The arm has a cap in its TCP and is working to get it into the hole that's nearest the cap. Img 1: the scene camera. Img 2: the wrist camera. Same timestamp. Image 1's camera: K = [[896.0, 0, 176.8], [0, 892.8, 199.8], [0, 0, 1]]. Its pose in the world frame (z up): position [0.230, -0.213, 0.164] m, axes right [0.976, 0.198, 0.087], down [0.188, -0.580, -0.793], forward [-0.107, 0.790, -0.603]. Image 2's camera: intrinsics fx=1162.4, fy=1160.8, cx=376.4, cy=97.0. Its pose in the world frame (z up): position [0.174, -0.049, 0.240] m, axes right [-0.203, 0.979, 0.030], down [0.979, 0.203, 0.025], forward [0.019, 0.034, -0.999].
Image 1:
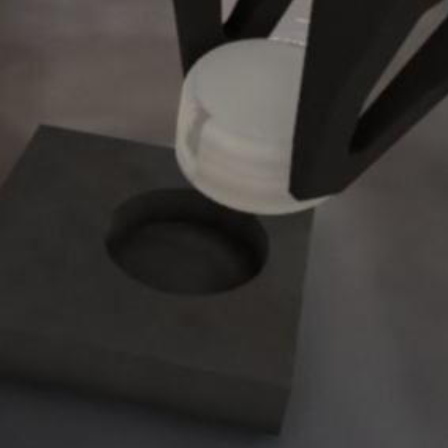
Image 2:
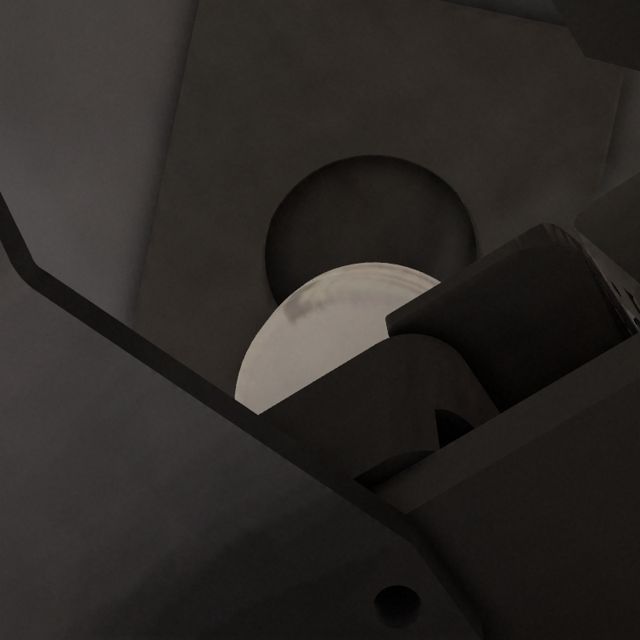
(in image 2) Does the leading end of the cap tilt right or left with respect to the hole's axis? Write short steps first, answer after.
Leading end at (376, 385)
10 mm back along its center line: (368, 398)
If it were straight, that would be at (378, 402)
The difference has a component of 10.2 px left
At about 6.23 px/mm, that's 10.2 / 6.23 = 1.6 mm
Its rear end leans asin(1.6 / 10) = 9° that way, so its leading end points right
Answer: right
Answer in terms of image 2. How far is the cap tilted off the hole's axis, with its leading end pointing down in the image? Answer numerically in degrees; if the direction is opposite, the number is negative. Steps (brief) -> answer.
Leading end at (376, 385)
10 mm back along its center line: (368, 398)
If it were straight, that would be at (378, 402)
The difference has a component of 3.2 px up in the image
At about 6.18 px/mm, that's 3.2 / 6.18 = 0.5 mm
Its rear end leans asin(0.5 / 10) = 3° that way, so its leading end points down in the image
Answer: 3
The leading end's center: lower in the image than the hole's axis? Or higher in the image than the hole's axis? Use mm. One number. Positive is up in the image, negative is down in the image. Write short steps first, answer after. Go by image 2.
Leading end at (376, 385), hole at (372, 265)
Gap along the axis ≈ 27.8 mm
Pushed straight in, it lands at (372, 345)
Its miss has a component of 80.1 px down in the image
Scale that way ≈ 5.16 px/mm
Offset = 80.1 / 5.16 = 15.5 mm
Answer: -15.5
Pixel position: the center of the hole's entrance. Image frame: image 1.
(186, 237)
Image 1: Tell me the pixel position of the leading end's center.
(262, 153)
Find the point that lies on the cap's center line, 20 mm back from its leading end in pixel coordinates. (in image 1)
(271, 88)
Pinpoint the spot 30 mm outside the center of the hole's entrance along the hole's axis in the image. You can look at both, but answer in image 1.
(198, 141)
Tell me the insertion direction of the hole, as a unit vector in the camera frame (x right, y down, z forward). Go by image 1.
[-0.09, 0.79, 0.60]
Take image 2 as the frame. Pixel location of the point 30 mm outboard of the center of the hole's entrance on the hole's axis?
(377, 296)
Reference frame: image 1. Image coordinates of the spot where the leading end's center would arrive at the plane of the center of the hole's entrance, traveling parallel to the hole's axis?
(246, 241)
